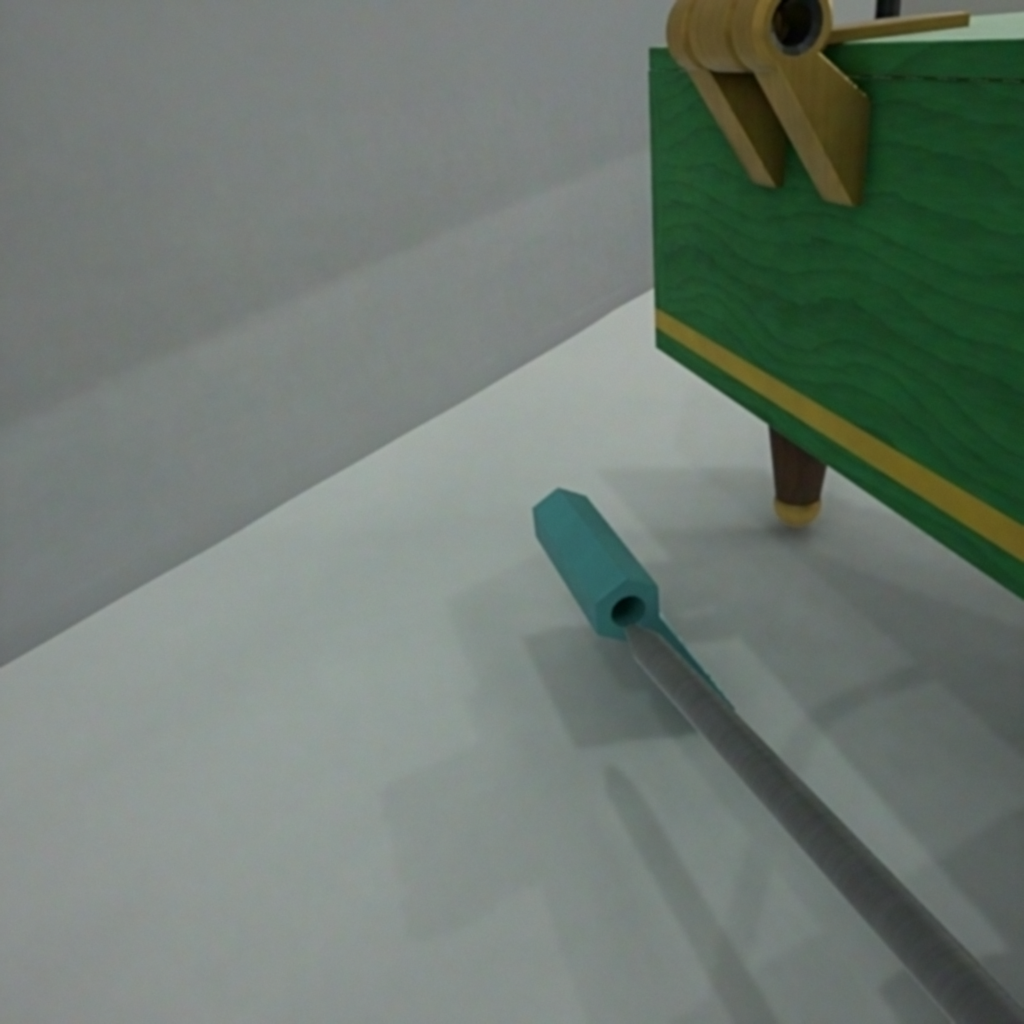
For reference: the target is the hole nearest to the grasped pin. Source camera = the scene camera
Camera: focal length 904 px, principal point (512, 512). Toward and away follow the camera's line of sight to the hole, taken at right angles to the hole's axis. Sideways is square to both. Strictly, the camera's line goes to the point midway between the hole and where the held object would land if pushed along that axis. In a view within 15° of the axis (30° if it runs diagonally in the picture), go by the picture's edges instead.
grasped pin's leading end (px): (631, 629)
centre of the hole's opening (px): (628, 611)
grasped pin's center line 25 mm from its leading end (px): (699, 702)
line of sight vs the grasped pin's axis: 37°
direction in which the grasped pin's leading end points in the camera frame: [-0.30, -0.33, 0.90]
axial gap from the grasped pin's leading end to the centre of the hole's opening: 7.2 mm
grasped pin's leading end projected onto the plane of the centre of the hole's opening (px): (616, 607)
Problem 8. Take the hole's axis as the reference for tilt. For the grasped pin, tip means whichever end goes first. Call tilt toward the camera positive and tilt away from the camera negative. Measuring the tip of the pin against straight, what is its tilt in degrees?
-4°
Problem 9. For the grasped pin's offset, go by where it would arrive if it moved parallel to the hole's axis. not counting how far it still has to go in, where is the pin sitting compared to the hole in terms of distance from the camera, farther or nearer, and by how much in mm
nearer, 2.3 mm
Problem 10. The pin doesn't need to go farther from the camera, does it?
Yes, it does.
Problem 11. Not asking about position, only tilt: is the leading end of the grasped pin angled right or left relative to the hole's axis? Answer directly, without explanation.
left
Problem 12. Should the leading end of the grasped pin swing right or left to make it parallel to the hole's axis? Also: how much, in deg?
5° right
